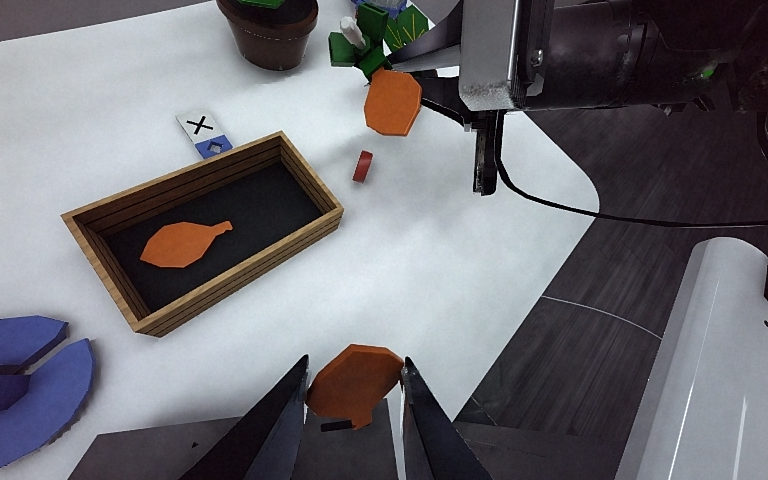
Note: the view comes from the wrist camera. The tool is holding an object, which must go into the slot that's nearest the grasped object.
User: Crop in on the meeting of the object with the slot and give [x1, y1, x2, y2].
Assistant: [250, 200, 530, 480]
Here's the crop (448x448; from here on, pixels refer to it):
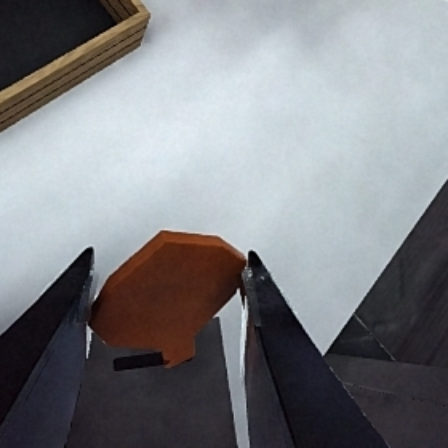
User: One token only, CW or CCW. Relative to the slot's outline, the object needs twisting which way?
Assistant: CW
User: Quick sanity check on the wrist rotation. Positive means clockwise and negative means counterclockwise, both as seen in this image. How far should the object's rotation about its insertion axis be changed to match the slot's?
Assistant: 15°
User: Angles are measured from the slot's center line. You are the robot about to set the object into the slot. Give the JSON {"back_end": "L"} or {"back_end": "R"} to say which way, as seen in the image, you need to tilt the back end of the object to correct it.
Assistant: {"back_end": "R"}
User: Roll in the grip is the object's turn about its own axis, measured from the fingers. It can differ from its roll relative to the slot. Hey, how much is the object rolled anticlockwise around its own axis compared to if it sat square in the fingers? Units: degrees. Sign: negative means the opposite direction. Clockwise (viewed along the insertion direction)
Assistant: 22
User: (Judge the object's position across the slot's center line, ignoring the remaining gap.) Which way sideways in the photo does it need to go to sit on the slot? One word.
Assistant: left
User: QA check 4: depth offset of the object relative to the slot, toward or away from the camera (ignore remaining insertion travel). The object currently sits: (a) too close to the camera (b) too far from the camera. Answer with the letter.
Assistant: a
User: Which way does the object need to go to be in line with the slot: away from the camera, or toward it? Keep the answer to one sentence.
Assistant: It needs to go away from the camera.
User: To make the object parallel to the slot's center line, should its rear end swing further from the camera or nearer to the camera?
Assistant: further
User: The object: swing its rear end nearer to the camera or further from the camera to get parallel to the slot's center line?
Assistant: further
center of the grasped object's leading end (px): (178, 357)
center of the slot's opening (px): (152, 359)
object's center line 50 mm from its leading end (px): (165, 257)
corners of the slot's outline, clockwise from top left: (113, 358), (191, 348), (192, 360), (112, 371)
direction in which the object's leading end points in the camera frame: [0.00, 0.77, 0.64]
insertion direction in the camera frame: [0.01, 0.87, 0.49]
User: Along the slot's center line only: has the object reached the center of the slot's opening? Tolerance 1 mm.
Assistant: no
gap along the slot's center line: 21.0 mm
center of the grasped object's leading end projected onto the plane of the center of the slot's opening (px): (182, 399)
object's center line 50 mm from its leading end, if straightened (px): (167, 218)
